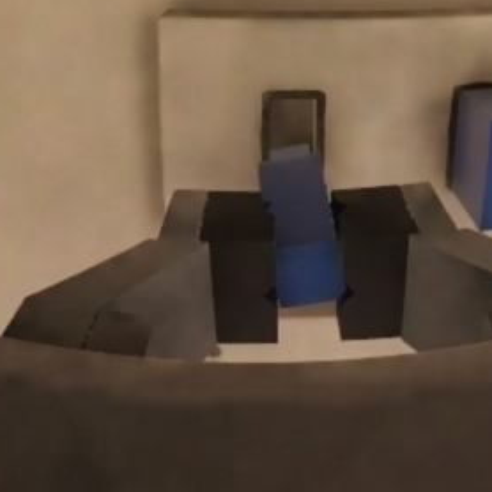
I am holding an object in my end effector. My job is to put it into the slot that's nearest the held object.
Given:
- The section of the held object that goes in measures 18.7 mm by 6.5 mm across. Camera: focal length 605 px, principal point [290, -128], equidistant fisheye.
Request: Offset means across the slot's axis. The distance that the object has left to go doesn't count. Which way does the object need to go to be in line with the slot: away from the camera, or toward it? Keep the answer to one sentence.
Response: It needs to go toward the camera.
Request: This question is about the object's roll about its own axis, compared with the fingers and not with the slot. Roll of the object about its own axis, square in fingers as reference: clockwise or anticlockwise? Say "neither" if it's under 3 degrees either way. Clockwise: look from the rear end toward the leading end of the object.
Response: anticlockwise
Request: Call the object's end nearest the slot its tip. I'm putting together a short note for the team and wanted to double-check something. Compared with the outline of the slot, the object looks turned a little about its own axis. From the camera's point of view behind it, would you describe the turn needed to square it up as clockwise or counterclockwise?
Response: Clockwise
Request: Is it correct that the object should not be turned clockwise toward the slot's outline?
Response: No
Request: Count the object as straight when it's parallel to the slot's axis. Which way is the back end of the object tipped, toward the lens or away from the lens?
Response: Toward the lens
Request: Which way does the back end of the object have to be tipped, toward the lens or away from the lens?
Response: Away from the lens
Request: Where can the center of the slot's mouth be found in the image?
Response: [293, 149]
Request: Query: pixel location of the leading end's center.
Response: [299, 194]
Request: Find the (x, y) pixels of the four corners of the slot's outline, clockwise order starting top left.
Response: [269, 98], [317, 98], [315, 197], [269, 197]
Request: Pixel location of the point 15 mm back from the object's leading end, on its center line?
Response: [303, 235]
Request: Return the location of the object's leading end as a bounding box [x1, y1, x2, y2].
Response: [269, 142, 327, 243]
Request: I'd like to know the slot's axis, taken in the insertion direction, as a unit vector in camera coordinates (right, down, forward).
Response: [-0.03, 0.07, 1.00]
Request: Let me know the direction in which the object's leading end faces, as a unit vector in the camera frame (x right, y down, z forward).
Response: [-0.03, 0.10, 0.99]
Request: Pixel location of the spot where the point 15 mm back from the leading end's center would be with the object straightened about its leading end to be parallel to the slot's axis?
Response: [303, 238]
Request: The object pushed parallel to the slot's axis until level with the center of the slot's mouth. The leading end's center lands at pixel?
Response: [296, 167]
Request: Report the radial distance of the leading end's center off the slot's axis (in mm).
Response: 4
